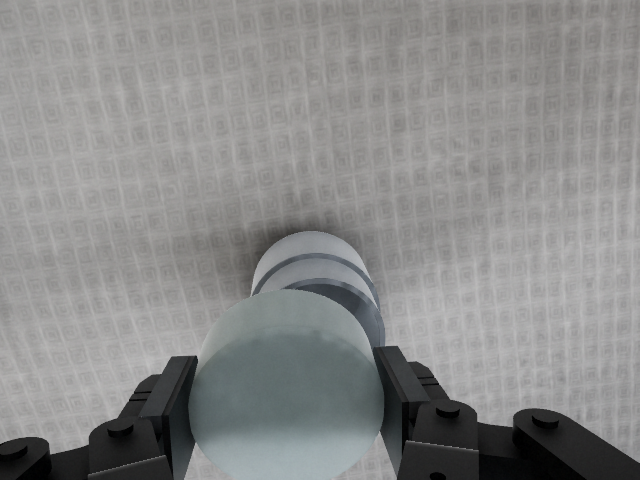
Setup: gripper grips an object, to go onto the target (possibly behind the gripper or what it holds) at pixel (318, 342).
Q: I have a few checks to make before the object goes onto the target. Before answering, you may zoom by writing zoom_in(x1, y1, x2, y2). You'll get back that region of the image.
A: zoom_in(30, 90, 420, 480)
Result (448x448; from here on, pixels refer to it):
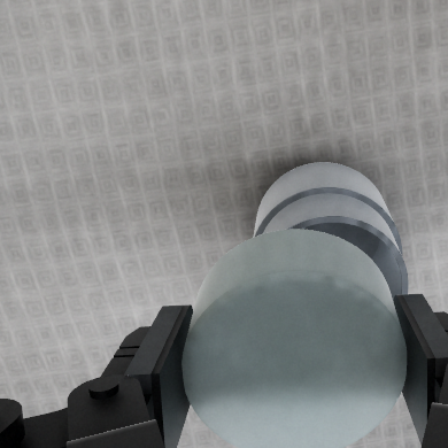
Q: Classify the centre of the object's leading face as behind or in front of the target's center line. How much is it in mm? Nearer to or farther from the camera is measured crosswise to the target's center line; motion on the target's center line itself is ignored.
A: in front, 0.8 mm
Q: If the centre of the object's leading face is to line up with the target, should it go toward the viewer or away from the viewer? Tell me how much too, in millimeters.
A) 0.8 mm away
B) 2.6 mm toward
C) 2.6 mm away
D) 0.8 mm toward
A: A
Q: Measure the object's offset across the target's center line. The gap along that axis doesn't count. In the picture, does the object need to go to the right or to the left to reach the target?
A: It needs to go to the right.
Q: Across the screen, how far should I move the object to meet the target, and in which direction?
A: 10.5 mm to the right
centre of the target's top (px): (331, 289)
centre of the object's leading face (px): (294, 317)
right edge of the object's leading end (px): (392, 308)
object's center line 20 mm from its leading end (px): (296, 367)
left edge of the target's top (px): (252, 296)
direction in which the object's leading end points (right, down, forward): [-0.07, -0.35, 0.93]
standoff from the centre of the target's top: 15.5 mm
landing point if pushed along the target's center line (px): (294, 289)
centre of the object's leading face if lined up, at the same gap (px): (334, 316)
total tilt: 5°
